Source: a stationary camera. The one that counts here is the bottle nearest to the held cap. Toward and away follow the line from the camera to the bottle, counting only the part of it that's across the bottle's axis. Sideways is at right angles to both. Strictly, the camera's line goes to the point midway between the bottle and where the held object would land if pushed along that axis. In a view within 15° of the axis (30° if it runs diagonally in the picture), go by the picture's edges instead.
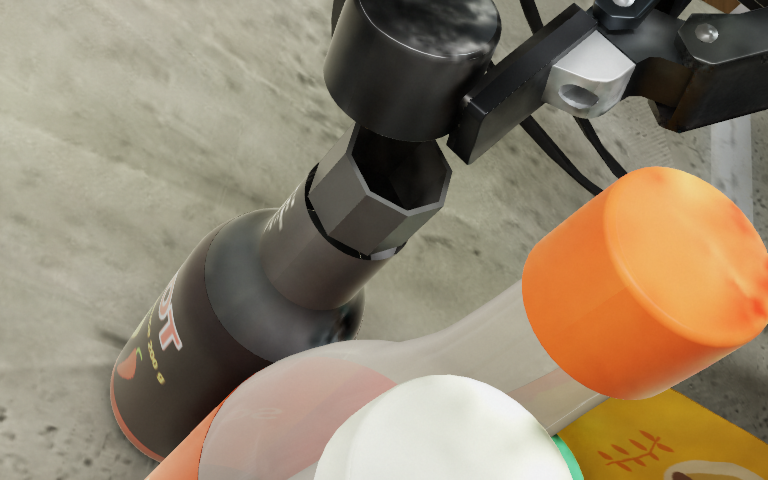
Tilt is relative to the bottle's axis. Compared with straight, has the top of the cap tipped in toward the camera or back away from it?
It has tipped 3 degrees back away from the camera.

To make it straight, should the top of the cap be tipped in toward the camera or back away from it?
It should be tipped 3 degrees in toward the camera.

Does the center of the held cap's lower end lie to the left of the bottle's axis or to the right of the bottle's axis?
left

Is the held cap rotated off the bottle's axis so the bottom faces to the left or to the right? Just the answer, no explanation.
right

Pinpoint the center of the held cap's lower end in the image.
(395, 86)

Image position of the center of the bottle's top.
(400, 162)

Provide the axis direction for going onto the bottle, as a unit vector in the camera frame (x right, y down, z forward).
[-0.46, 0.45, 0.76]

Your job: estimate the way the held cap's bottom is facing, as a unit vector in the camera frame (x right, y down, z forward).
[-0.30, 0.62, 0.73]

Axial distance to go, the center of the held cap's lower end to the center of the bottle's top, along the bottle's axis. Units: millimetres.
19 mm

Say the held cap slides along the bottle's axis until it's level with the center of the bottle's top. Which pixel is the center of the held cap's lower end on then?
(356, 131)
